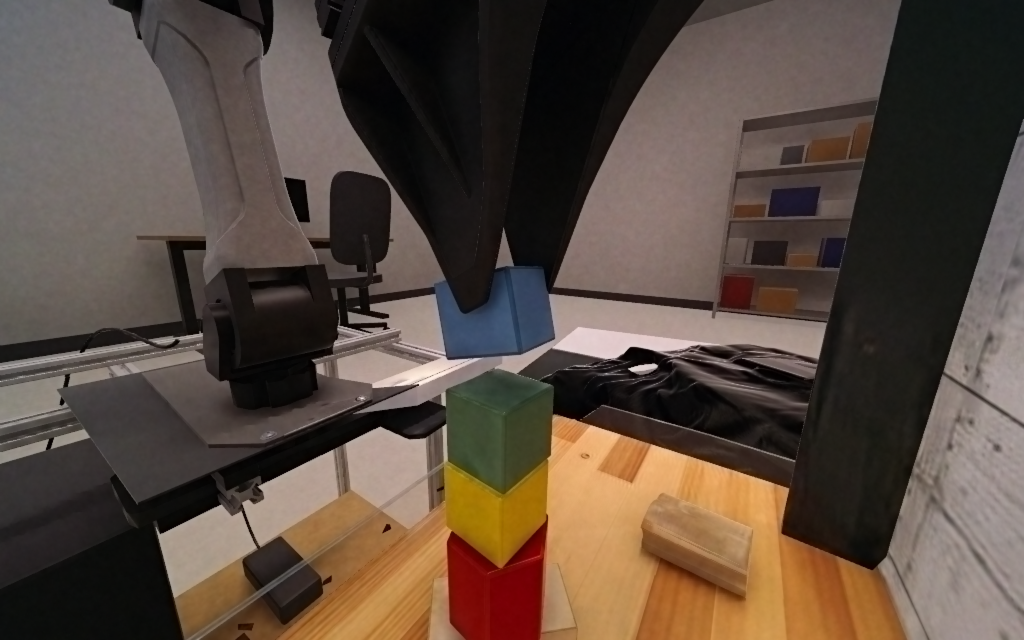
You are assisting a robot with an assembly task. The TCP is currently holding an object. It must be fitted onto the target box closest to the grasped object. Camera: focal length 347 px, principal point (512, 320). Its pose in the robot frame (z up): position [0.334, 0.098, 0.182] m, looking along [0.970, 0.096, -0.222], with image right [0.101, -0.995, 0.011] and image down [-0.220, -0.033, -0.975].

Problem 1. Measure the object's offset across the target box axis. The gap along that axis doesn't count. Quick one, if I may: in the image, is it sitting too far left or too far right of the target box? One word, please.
right
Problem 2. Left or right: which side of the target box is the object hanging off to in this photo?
right
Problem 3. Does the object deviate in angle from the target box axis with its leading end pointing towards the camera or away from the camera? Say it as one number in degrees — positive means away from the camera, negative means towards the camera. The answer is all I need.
-10
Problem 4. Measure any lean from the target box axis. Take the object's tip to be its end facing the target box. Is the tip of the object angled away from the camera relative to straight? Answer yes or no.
no
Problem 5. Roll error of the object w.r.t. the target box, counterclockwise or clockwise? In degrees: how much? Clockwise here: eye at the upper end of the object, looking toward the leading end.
Counterclockwise, 11°
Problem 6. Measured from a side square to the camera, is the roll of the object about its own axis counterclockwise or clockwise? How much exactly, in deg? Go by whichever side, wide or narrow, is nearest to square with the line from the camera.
Clockwise, 32°
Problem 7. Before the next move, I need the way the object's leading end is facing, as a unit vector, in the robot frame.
[-0.15, -0.19, -0.97]
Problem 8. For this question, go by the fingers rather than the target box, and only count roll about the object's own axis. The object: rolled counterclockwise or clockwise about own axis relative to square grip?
Counterclockwise
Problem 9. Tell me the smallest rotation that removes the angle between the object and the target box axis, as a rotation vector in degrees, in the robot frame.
[11, -9, 0]
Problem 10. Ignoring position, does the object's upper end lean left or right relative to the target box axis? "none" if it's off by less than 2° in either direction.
Left
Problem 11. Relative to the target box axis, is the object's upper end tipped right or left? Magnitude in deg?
Left, 10°
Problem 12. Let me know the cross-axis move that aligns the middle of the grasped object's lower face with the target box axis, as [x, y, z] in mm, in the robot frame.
[-1.6, 0.6, 0.0]
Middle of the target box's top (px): (500, 386)
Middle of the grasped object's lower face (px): (503, 349)
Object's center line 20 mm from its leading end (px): (494, 295)
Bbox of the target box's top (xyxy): [444, 367, 555, 413]
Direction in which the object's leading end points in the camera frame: [0.16, 0.99, 0.05]
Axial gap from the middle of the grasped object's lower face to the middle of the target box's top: 14 mm
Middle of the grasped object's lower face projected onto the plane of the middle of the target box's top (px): (503, 385)
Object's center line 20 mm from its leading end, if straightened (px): (503, 295)
